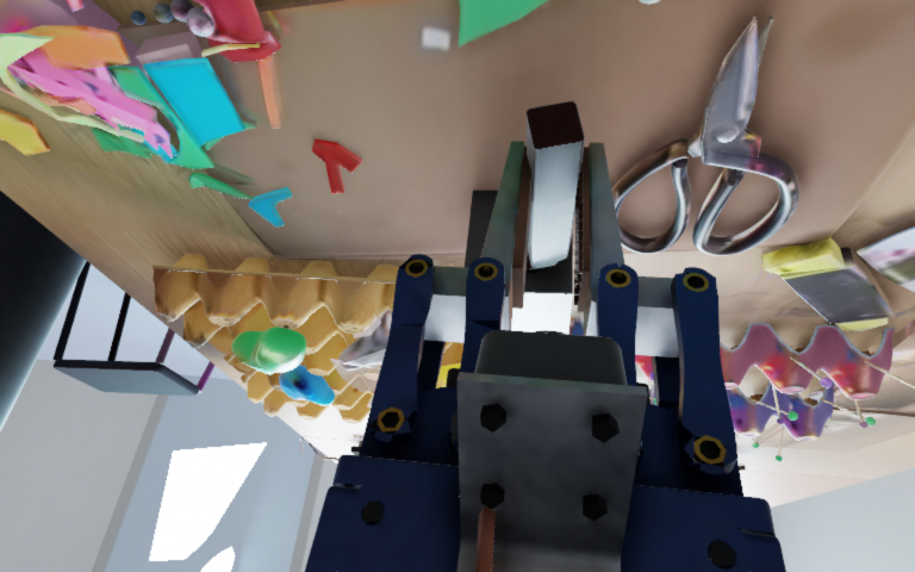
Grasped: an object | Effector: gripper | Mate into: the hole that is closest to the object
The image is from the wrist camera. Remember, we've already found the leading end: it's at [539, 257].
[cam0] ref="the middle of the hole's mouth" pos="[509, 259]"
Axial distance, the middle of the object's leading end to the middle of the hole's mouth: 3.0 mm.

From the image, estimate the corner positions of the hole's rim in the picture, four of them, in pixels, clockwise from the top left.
[482, 246], [538, 247], [537, 273], [479, 272]
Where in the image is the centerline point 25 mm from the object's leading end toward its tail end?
[540, 242]
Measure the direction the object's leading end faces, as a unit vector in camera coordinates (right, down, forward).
[0.13, 0.23, 0.96]
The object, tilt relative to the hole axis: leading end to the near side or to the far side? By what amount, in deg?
far side, 17 deg
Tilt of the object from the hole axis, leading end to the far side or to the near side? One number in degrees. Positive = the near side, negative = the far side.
-17
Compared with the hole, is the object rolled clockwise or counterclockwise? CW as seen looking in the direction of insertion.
counterclockwise
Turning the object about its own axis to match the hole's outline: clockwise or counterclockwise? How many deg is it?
clockwise, 13 deg
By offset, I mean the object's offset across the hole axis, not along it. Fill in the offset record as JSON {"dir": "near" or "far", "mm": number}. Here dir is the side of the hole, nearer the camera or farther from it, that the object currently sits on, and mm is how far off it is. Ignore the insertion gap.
{"dir": "near", "mm": 2}
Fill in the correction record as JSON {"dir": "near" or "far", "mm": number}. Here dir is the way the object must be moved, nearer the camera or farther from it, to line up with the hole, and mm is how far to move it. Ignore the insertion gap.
{"dir": "far", "mm": 2}
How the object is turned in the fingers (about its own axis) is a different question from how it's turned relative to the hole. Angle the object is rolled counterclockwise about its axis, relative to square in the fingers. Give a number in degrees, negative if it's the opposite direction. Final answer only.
15
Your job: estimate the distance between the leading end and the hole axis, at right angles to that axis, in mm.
15 mm
